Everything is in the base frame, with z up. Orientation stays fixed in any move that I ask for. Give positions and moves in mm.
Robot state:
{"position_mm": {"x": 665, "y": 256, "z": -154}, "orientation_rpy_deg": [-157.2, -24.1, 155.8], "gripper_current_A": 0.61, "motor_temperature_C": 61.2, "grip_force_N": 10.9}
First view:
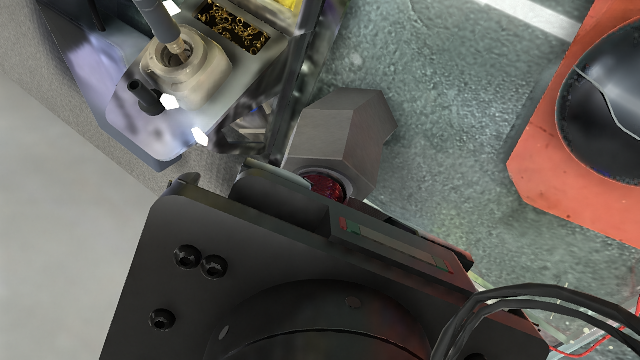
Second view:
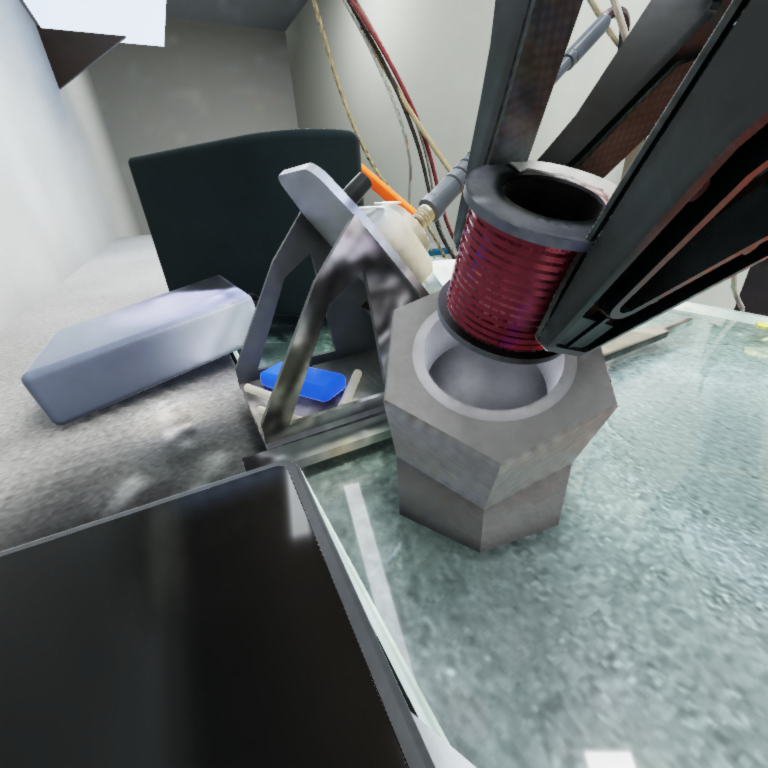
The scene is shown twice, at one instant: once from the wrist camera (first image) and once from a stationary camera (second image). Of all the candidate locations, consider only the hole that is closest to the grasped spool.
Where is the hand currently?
{"x": 665, "y": 256, "z": -154}

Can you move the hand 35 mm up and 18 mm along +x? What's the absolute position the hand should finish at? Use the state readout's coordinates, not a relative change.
{"x": 683, "y": 256, "z": -119}
